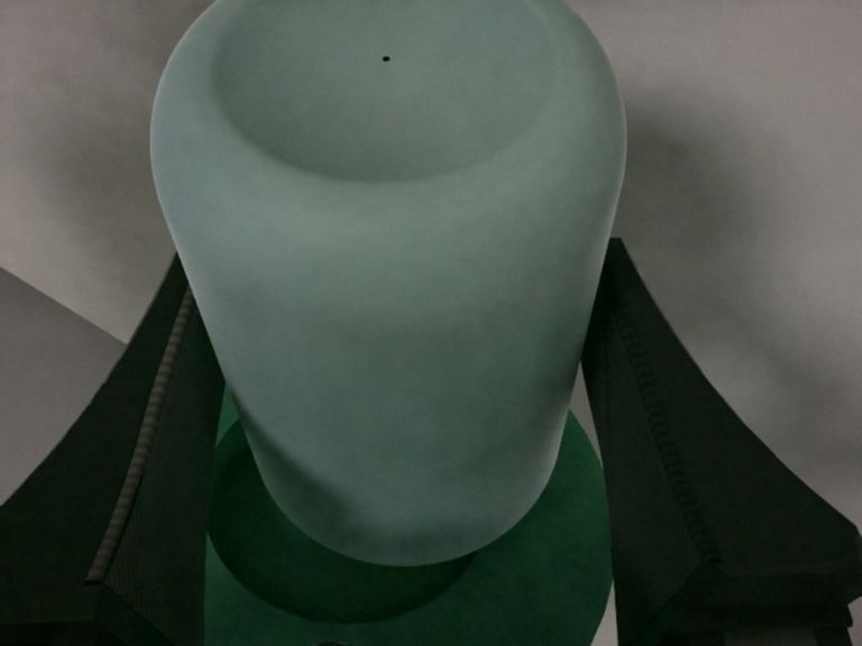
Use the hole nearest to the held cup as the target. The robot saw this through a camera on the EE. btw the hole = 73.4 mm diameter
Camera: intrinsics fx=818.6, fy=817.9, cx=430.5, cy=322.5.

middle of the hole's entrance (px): (349, 485)
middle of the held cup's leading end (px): (406, 414)
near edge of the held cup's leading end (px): (393, 567)
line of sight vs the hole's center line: 33°
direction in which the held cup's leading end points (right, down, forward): [0.00, 0.55, 0.83]
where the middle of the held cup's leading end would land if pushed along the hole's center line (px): (394, 487)
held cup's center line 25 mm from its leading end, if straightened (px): (419, 342)

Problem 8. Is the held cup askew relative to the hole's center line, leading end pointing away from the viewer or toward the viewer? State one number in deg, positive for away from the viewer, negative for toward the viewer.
+12

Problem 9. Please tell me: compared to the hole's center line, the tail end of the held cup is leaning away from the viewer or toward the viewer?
toward

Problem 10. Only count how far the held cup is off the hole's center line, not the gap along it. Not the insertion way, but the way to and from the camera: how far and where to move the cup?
1.2 mm closer to the camera

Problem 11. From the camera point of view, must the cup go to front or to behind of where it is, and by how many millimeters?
To front, 1.2 mm

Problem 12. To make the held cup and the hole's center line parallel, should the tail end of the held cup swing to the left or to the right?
right
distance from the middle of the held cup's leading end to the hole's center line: 11.7 mm
